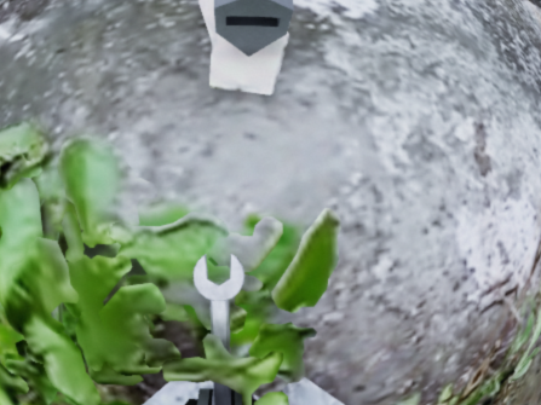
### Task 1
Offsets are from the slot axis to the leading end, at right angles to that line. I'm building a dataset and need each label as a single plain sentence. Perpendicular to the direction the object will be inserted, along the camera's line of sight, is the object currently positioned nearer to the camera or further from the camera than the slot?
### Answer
It is positioned further from the camera.
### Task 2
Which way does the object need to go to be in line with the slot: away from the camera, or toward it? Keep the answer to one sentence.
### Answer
It needs to go toward the camera.
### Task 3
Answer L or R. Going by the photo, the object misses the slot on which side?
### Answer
L
